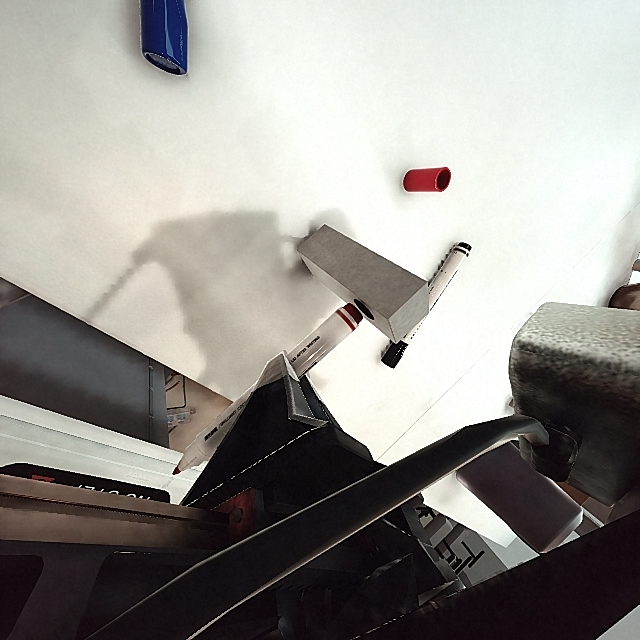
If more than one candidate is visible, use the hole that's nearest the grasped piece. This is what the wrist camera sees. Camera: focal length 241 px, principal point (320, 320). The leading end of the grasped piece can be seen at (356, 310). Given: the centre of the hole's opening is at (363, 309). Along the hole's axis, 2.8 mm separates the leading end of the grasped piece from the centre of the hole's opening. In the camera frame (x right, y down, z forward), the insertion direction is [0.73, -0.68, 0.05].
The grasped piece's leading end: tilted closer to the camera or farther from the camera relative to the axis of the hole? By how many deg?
Closer, 1 degree
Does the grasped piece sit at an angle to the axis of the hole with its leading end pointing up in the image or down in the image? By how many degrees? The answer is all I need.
Down, 1 degree
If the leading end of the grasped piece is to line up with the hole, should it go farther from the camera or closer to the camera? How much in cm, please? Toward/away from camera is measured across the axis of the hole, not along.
Can't tell exactly from this view: somewhere between 1.0 cm closer and 0.2 cm farther. A closer look or another angle would help.
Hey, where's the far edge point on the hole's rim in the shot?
(361, 311)
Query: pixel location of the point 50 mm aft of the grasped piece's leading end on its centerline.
(290, 369)
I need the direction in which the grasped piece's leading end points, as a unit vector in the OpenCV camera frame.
[0.75, -0.66, 0.04]
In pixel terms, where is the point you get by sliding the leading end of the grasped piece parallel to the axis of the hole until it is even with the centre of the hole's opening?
(360, 307)
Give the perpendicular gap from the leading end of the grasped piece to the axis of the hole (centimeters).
0.3 cm
